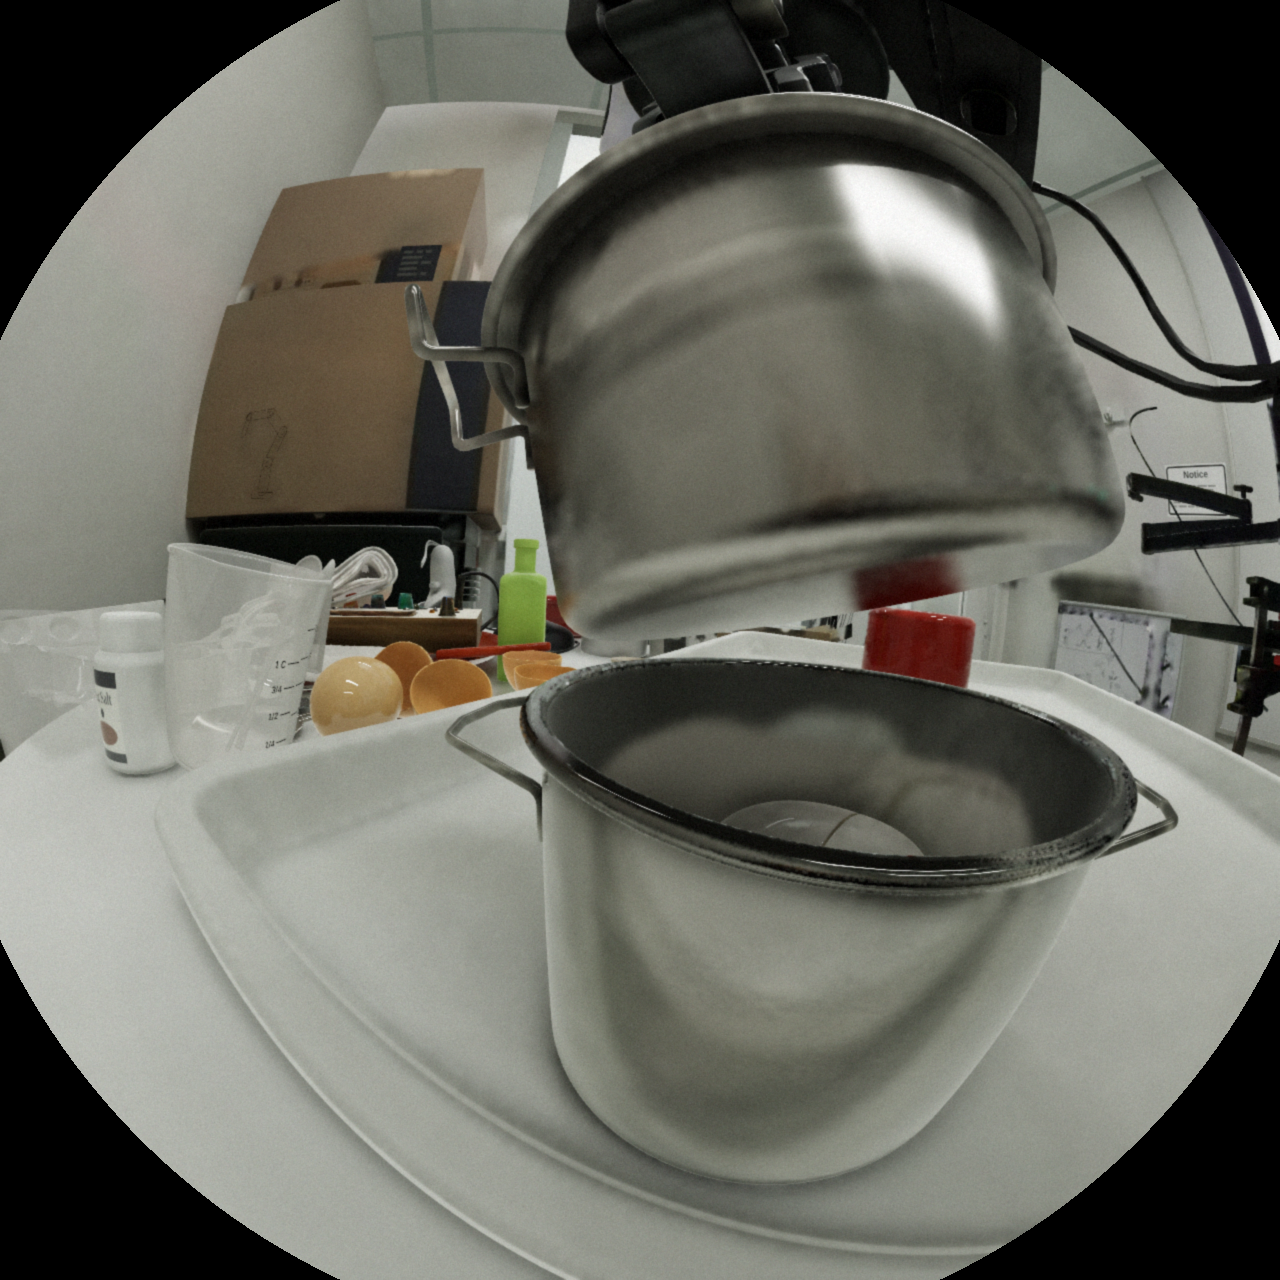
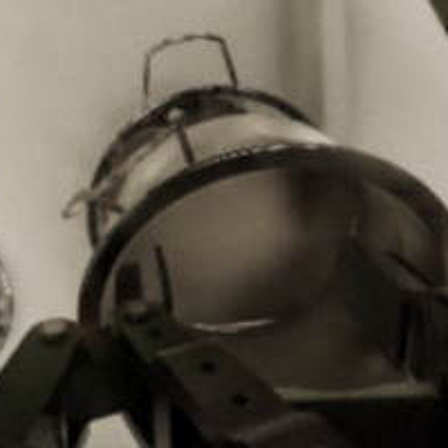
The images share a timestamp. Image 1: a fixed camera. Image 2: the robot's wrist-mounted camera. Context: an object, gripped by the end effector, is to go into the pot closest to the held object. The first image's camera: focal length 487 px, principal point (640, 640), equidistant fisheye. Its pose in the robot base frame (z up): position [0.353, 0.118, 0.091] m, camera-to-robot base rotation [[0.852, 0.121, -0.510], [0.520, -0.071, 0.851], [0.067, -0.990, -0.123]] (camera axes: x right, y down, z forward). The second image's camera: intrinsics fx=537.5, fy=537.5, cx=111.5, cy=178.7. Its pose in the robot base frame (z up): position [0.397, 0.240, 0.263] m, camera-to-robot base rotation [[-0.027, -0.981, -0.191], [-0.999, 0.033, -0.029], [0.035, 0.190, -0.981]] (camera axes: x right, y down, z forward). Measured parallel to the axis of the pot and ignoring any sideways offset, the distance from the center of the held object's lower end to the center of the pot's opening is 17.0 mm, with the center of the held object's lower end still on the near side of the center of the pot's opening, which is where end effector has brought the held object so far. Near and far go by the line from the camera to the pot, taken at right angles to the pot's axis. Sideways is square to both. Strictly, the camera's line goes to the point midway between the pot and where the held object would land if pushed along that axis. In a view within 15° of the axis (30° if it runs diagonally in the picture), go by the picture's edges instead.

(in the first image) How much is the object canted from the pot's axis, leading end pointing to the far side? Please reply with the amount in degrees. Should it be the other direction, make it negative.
-4
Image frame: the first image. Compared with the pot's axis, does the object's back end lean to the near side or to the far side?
far side
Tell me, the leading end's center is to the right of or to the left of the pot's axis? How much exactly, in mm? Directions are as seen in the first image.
right, 0.2 mm
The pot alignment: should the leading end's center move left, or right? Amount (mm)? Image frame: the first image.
left, 0.2 mm
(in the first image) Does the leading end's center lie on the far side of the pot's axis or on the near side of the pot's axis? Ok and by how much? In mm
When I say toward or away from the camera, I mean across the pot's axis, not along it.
near side, 1.6 mm
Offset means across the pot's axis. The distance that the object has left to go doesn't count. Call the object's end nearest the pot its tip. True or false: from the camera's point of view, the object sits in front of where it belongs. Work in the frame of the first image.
True
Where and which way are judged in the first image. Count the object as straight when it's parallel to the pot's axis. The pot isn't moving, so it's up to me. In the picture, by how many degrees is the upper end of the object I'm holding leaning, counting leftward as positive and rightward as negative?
15°
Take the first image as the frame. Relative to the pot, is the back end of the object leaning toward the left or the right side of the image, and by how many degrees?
Toward the left side, 15 degrees
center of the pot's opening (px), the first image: (837, 708)
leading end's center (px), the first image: (851, 602)
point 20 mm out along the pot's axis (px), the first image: (851, 582)
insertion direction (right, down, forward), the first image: [-0.07, 0.99, 0.12]
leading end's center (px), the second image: (234, 230)
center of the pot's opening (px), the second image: (218, 218)
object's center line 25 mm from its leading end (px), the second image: (252, 276)
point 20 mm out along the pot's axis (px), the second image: (232, 234)
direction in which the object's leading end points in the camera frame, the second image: [0.00, -0.45, 0.89]
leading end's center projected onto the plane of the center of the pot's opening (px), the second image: (222, 217)
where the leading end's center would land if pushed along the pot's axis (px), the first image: (838, 711)
